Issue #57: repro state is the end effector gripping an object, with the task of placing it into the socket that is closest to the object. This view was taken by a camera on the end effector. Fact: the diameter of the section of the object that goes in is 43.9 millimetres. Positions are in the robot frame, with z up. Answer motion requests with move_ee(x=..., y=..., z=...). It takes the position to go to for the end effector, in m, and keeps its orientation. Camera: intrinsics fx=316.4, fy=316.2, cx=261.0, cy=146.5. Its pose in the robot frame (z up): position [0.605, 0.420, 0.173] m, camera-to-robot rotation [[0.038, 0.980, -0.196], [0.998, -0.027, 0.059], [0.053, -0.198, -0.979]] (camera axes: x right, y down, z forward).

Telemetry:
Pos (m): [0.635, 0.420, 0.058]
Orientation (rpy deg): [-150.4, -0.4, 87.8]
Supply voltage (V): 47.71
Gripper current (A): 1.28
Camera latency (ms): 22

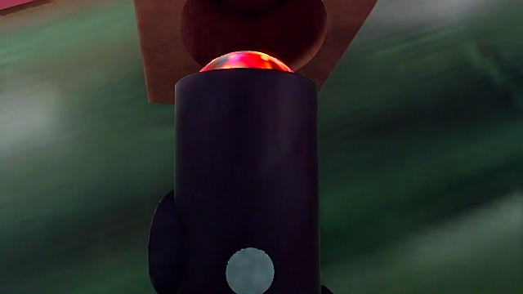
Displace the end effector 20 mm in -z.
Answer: move_ee(x=0.635, y=0.420, z=0.038)

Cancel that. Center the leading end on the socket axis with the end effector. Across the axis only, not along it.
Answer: move_ee(x=0.635, y=0.423, z=0.058)
